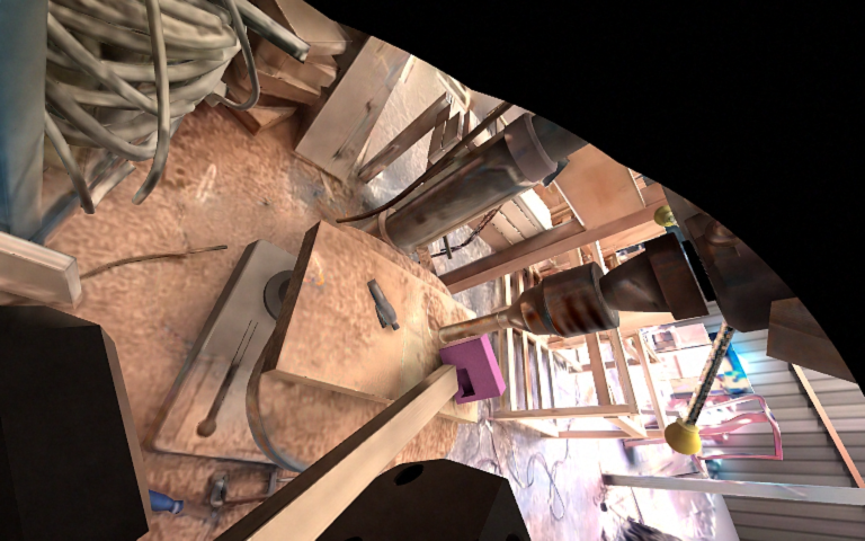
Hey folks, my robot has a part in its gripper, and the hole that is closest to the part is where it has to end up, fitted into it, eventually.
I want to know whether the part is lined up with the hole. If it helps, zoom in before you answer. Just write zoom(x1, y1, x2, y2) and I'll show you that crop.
zoom(380, 330, 500, 450)
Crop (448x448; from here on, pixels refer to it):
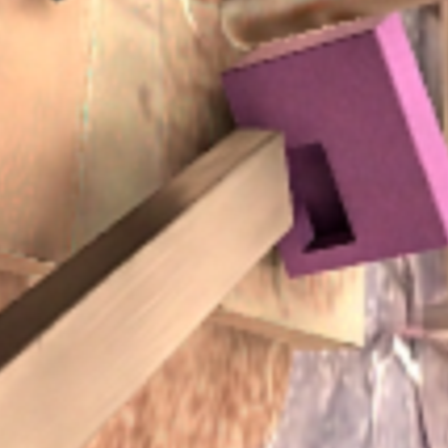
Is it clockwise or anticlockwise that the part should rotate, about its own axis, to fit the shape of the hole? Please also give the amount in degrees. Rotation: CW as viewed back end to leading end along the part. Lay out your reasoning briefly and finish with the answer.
Across its leading end, its midline runs from (258, 129) to (270, 223)
Matched to the hole, that would run from (249, 130) to (280, 223)
So it's rolled about 13° clockwise
=> 13 degrees anticlockwise
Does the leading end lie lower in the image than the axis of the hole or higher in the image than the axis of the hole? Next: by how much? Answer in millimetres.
7.8 mm higher
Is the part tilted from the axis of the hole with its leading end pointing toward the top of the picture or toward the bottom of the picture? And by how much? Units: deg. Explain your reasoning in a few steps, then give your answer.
Leading end at (264, 176)
50 mm back along its center line: (190, 243)
If it were straight, that would be at (193, 243)
The difference has a component of 0.7 px toward the bottom of the picture
At about 3.87 px/mm, that's 0.7 / 3.87 = 0.2 mm
Its back end leans asin(0.2 / 50) = 0° that way
=> 0 degrees
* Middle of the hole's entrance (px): (312, 197)
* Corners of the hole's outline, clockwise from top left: (269, 153), (321, 140), (356, 242), (303, 253)
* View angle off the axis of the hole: 28 degrees
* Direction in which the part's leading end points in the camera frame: [0.43, -0.04, 0.90]
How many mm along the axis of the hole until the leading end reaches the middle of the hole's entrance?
Hard to tell from this far: about 3 to 42 mm. A closer look would settle it.
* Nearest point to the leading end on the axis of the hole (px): (301, 209)
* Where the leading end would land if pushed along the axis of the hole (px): (276, 165)
